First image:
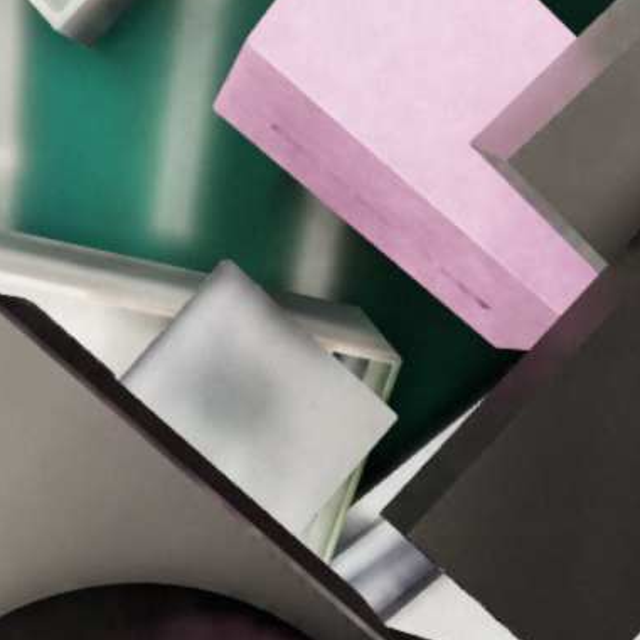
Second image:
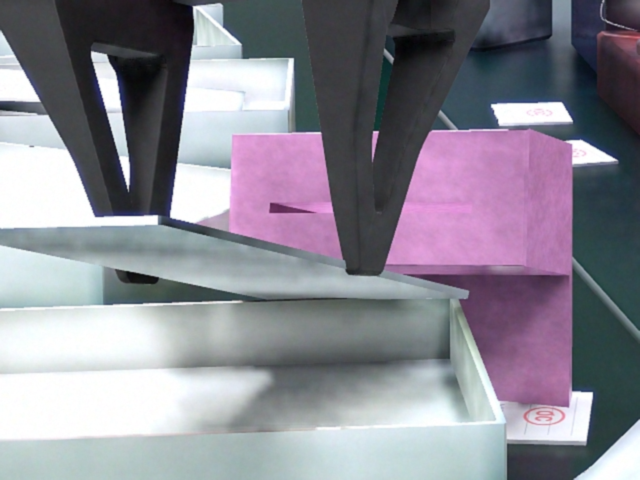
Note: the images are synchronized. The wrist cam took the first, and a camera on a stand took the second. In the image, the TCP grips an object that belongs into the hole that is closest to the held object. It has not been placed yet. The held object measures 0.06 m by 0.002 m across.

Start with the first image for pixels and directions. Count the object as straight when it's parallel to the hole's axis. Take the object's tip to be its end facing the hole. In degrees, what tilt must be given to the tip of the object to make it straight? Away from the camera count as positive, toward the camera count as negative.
-3°

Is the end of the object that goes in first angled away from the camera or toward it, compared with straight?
away

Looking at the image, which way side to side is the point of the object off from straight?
Right

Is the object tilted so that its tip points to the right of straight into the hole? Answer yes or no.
yes

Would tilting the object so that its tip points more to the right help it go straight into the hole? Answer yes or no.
no

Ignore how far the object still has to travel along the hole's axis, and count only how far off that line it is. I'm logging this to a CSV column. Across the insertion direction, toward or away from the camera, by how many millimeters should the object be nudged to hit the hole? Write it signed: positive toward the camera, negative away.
28
